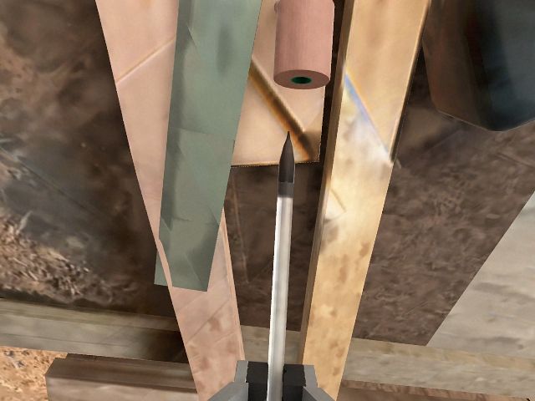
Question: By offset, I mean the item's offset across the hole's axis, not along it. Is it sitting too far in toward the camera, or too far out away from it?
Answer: Too far out away from it
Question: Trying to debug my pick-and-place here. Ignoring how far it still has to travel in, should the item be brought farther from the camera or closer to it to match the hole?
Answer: Closer
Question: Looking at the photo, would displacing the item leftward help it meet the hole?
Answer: No
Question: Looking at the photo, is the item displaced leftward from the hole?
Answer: Yes
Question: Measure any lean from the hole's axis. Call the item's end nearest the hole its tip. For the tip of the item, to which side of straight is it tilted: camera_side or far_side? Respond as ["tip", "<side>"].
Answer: ["tip", "far_side"]
